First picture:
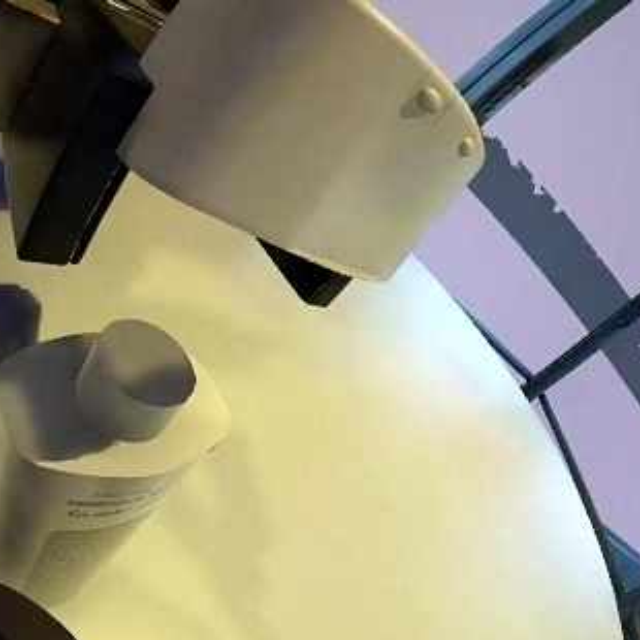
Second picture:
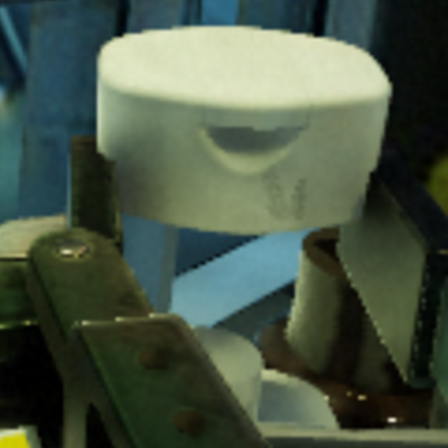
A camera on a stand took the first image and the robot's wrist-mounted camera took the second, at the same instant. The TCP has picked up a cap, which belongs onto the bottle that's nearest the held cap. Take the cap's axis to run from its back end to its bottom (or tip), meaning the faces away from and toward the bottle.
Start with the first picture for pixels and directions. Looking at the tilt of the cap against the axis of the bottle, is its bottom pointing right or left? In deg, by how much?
right, 6 degrees
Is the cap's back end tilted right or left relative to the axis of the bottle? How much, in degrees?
left, 6 degrees
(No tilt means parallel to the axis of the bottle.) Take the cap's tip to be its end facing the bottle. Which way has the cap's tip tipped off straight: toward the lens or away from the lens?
Toward the lens, by 9°.
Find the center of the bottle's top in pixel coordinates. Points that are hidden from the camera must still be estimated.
(148, 360)
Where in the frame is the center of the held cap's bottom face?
(267, 207)
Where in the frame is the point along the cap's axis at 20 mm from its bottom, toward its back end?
(362, 79)
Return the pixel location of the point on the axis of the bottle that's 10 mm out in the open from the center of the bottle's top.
(177, 318)
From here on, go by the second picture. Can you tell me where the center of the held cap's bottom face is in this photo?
(228, 183)
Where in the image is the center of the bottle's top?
(212, 352)
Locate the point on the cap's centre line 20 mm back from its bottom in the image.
(240, 78)
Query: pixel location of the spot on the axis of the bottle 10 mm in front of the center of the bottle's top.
(217, 301)
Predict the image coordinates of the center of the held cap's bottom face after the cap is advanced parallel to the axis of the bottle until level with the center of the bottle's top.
(212, 350)
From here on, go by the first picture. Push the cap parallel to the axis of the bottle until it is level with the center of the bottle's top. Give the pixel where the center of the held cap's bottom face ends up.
(149, 363)
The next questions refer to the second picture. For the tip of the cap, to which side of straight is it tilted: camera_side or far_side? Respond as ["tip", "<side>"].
["tip", "far_side"]
